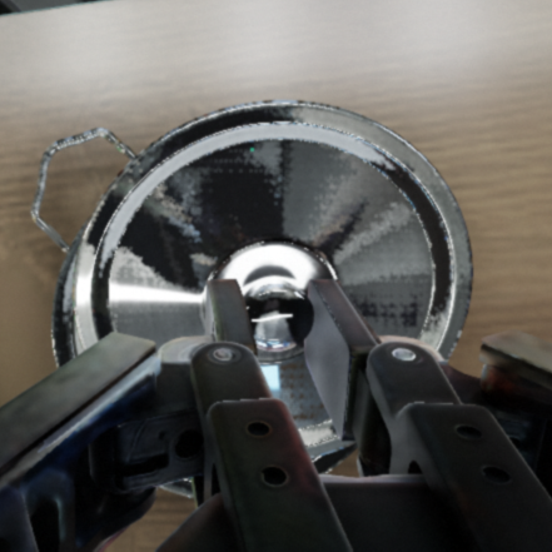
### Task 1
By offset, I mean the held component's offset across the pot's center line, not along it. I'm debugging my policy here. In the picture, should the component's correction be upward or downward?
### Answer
Downward
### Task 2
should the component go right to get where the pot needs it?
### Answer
no
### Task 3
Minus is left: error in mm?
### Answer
11.9 mm
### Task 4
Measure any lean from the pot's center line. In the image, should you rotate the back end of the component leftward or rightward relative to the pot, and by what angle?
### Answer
Leftward, 6°
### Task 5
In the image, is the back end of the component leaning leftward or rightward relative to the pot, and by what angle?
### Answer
Rightward, 6°
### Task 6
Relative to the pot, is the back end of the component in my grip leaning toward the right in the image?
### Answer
Yes
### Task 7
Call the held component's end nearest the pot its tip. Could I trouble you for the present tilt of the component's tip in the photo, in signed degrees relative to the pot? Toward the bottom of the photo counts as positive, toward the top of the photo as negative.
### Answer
-20°
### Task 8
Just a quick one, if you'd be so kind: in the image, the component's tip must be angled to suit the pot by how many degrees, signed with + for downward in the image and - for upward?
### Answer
+20°
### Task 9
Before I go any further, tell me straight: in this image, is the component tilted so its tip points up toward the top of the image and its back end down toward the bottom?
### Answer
Yes
